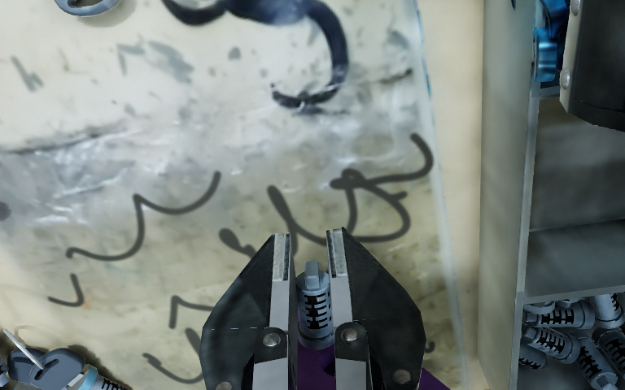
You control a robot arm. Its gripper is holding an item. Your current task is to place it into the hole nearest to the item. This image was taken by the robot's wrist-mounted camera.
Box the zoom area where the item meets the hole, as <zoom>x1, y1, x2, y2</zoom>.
<zoom>220, 190, 420, 390</zoom>
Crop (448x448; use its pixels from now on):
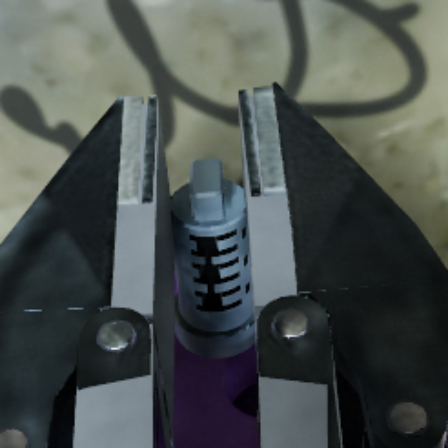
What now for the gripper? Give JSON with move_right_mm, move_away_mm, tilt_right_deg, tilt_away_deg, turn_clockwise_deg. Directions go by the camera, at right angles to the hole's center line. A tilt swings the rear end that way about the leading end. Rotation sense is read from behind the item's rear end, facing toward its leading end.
{"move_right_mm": 7.9, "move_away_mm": 4.8, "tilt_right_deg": -1, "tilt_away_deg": 1, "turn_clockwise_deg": 0}
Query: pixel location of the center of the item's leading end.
(219,325)
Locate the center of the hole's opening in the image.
(271,378)
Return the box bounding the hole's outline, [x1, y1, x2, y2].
[222, 340, 320, 419]
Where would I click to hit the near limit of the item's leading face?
(221,359)
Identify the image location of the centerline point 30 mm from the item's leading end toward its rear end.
(206,180)
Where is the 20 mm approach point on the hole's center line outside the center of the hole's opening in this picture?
(263,294)
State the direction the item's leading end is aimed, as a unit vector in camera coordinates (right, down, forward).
[0.07, 0.88, 0.48]
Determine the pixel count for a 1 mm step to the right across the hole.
5.6
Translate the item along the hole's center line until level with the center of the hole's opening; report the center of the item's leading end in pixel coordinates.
(228,404)
